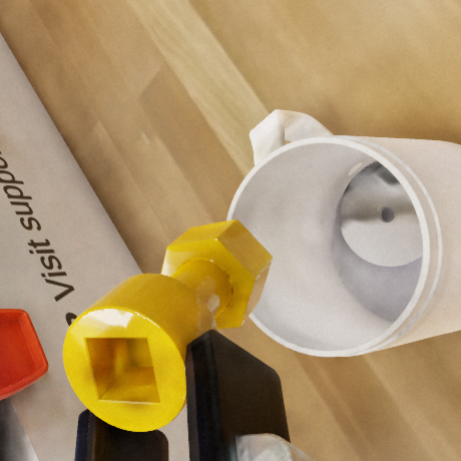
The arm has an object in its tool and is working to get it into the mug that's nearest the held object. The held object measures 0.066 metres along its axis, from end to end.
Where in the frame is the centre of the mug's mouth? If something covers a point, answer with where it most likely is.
(315, 246)
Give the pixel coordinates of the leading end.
(225, 264)
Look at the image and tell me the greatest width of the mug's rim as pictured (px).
207 px
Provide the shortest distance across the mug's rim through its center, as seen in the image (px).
192 px
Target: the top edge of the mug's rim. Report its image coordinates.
(305, 144)
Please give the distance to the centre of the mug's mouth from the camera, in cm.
20.5 cm
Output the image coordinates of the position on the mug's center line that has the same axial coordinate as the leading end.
(280, 249)
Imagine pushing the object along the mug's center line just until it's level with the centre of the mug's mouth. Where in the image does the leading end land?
(262, 260)
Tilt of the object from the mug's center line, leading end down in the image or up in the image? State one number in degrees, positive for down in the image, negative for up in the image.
-17
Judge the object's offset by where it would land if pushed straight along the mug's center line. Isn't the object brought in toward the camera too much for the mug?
No
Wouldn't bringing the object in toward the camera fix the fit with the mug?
Yes
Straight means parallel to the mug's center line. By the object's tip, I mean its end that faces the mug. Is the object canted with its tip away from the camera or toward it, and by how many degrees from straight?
Tip away from the camera, 14°
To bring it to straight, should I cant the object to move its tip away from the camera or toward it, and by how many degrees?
Tip toward the camera, 14°
